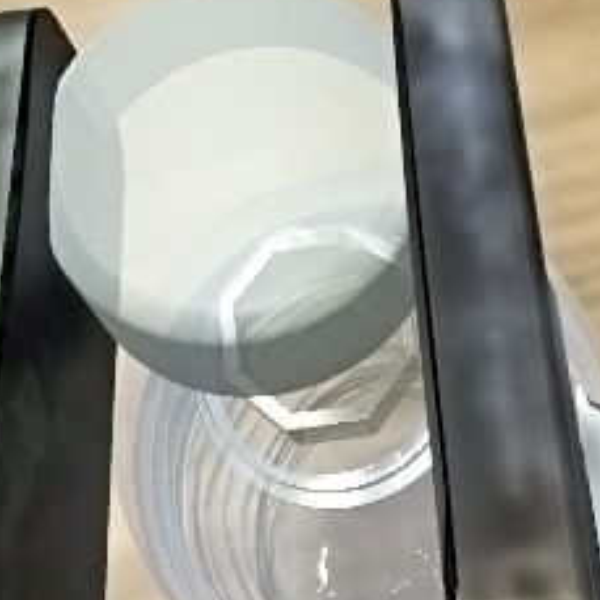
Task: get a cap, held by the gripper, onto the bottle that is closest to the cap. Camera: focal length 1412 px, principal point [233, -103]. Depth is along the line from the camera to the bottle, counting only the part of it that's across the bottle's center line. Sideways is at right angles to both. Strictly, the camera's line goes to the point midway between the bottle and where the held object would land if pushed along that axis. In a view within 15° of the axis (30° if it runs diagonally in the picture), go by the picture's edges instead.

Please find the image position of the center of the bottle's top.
[315, 326]
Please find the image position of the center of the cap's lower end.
[256, 208]
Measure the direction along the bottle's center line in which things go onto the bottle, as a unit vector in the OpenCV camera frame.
[0.18, 0.52, 0.83]
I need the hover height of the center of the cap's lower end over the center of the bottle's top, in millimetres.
49.1 mm
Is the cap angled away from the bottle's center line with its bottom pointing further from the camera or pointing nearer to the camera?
Nearer
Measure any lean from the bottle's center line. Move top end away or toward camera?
toward
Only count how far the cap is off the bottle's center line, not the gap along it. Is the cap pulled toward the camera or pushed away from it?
pulled
